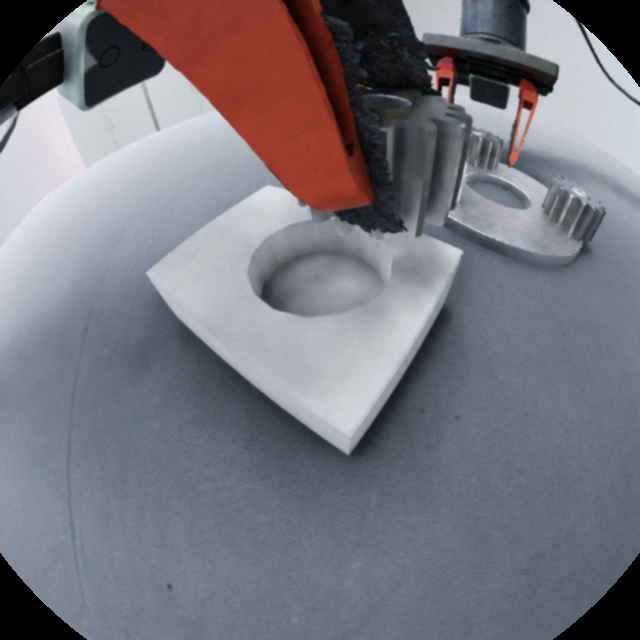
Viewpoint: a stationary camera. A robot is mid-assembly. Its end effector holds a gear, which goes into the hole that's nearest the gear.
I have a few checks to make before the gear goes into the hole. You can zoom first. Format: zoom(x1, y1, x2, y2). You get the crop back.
zoom(140, 0, 520, 380)
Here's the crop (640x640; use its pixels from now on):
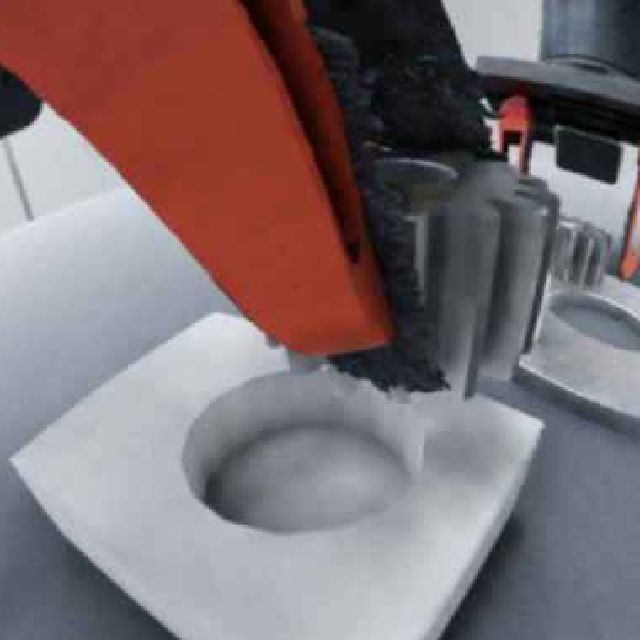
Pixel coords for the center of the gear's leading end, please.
(398, 320)
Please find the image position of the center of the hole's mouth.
(300, 434)
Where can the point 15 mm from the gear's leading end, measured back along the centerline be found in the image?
(398, 235)
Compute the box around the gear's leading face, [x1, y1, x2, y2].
[266, 267, 530, 407]
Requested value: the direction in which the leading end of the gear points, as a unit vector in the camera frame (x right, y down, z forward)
[0.12, 0.52, 0.85]
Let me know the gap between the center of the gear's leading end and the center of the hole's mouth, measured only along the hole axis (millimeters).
19
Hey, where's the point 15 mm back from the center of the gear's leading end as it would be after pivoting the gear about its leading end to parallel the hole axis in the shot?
(400, 232)
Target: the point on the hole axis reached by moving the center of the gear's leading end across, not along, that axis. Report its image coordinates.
(289, 340)
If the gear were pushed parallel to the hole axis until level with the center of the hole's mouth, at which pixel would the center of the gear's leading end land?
(393, 411)
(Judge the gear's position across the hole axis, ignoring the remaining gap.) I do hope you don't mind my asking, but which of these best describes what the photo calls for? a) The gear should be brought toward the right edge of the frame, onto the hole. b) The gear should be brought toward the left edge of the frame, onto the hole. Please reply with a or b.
b
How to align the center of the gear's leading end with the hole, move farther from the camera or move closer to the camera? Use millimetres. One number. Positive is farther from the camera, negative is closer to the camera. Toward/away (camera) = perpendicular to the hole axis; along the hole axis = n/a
-6
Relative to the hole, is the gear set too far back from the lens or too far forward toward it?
Too far back from the lens, 6 mm.
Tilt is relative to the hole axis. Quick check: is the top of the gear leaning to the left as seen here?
Yes.
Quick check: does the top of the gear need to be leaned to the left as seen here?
No.
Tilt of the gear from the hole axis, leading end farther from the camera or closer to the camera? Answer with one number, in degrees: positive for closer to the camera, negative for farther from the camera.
-4
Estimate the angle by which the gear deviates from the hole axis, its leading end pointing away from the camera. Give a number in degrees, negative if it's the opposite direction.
4
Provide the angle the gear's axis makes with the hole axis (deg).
5
